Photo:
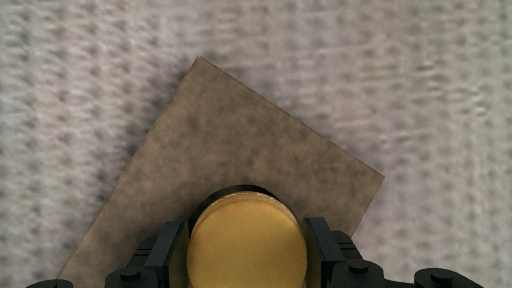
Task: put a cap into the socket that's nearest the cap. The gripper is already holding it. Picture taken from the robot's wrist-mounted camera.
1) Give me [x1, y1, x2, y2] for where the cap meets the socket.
[120, 68, 340, 288]
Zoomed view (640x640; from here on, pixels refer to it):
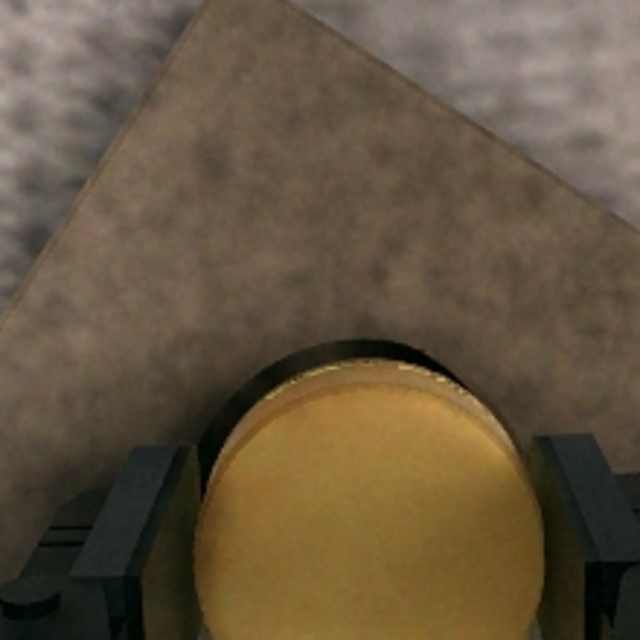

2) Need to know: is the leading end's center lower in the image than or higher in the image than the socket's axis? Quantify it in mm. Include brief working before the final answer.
Leading end at (368, 520), socket at (360, 520)
Gap along the axis ≈ 4.3 mm
Pushed straight in, it lands at (361, 513)
Its miss has a component of 6.6 px toward the top of the picture
Scale that way ≈ 8.01 px/mm
Offset = 6.6 / 8.01 = 0.8 mm
Final answer: Higher, 0.8 mm

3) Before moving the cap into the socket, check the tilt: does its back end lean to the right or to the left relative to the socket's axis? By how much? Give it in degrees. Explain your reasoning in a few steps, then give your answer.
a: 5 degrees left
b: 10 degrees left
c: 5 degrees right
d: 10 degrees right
Leading end at (368, 520)
10 mm back along its center line: (369, 542)
If it were straight, that would be at (384, 536)
The difference has a component of 14.9 px to the left
At about 8.53 px/mm, that's 14.9 / 8.53 = 1.7 mm
Its back end leans asin(1.7 / 10) = 10° that way, so its leading end points to the right
Final answer: b

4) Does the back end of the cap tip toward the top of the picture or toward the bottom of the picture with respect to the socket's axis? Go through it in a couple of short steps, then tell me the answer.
Leading end at (368, 520)
10 mm back along its center line: (369, 542)
If it were straight, that would be at (384, 536)
The difference has a component of 5.5 px toward the bottom of the picture
At about 8.75 px/mm, that's 5.5 / 8.75 = 0.6 mm
Its back end leans asin(0.6 / 10) = 3° that way, so its leading end points toward the top of the picture
Final answer: Down
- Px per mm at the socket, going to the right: 7.8
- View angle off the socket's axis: 15 degrees
